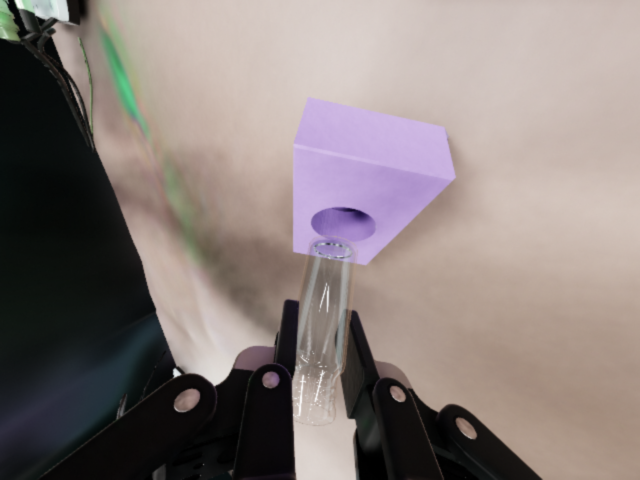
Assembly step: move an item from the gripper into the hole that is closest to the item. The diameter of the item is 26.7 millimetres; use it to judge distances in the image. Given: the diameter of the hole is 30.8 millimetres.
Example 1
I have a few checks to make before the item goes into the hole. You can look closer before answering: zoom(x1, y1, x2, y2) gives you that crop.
zoom(190, 140, 500, 450)
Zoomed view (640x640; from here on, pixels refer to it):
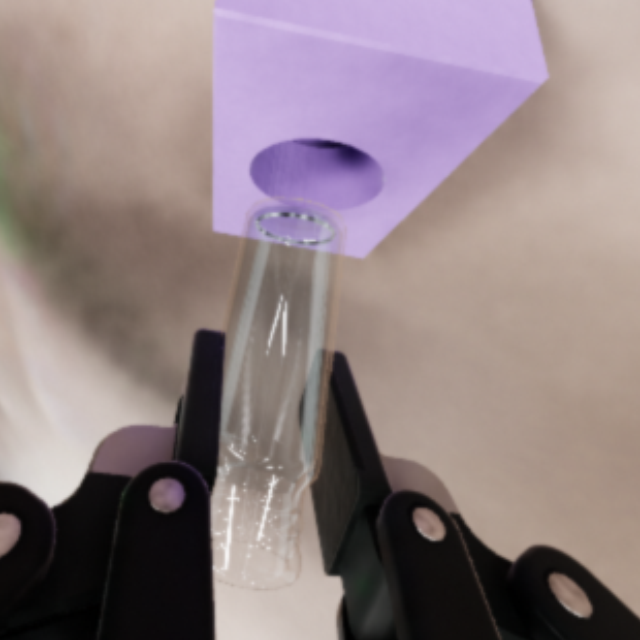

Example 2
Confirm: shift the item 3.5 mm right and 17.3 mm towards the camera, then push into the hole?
Not yet. Tilt the item's rear end 4° towards the camera, pivoting on its leading end. Then make that move, and slide it straight in.
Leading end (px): (297, 215)
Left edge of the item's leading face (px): (250, 208)
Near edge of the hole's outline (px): (321, 139)
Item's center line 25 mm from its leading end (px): (282, 309)
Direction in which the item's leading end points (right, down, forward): [0.18, -0.91, 0.38]
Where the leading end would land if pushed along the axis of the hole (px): (297, 211)
